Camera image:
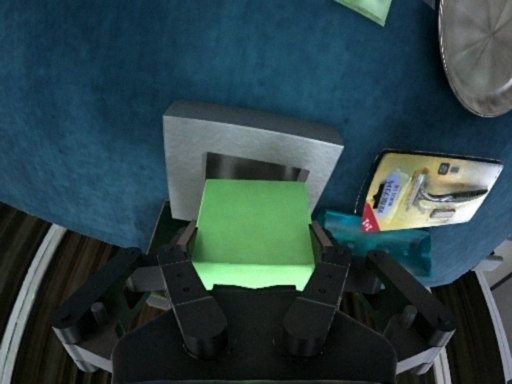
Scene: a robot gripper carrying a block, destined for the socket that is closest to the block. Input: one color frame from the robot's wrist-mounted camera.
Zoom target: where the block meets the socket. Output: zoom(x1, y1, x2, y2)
zoom(140, 110, 340, 310)
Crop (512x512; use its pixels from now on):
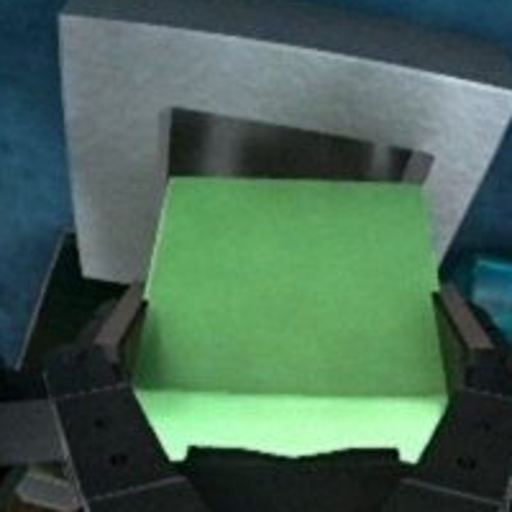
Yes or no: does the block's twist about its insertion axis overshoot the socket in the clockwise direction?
No
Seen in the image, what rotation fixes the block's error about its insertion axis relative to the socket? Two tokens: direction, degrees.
clockwise 9
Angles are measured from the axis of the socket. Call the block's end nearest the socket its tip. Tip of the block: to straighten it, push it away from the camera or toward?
Away
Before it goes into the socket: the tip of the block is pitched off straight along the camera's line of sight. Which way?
Toward the lens
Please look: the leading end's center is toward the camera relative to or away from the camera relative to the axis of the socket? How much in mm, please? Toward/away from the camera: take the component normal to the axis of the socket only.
away, 10.4 mm
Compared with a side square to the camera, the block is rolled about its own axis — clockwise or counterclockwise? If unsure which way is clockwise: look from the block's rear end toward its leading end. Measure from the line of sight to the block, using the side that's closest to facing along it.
counterclockwise
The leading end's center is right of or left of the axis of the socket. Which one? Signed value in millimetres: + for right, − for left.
+4.7
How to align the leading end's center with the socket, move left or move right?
left
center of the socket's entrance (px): (280, 215)
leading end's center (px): (293, 248)
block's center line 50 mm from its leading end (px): (284, 393)
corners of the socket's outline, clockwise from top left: (157, 104), (437, 151), (374, 298), (154, 265)
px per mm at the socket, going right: 3.3
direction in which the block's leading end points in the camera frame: [0.04, -0.72, 0.70]
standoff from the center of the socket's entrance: 3.5 mm
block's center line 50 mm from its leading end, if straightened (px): (284, 391)
